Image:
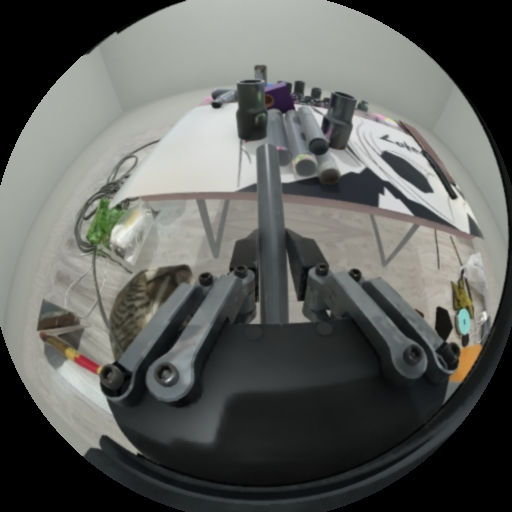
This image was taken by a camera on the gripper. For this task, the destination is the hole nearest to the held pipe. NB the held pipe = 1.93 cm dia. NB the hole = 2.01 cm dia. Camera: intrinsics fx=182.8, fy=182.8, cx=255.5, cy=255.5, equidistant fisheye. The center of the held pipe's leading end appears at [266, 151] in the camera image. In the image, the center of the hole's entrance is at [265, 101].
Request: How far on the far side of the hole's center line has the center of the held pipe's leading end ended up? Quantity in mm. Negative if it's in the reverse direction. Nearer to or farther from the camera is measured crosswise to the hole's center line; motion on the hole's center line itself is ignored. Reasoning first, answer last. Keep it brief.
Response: Leading end at [266, 151], hole at [265, 101]
Gap along the axis ≈ 159.1 mm
Pushed straight in, it lands at [266, 101]
Its miss has a component of 0.6 px away from the camera
Scale that way ≈ 0.55 px/mm
Offset = 0.6 / 0.55 = 1.1 mm
Final answer: 1.1
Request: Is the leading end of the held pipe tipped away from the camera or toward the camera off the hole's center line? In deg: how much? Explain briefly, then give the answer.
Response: If it were straight, the held pipe would be seen about 32° from end-on
It's seen about 46° from end-on
Its back end leans 46 - 32 = 14° away from the camera, so its leading end points toward the camera
Final answer: toward, 14°
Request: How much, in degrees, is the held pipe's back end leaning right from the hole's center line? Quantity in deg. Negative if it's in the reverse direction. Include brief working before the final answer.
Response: Leading end at [266, 151]
50 mm back along its center line: [270, 198]
If it were straight, that would be at [266, 188]
The difference has a component of 3.3 px right
At about 1.37 px/mm, that's 3.3 / 1.37 = 2.4 mm
Its back end leans asin(2.4 / 50) = 3° that way, so its leading end points left
Final answer: 3
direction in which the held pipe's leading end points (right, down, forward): [-0.02, -0.98, 0.19]
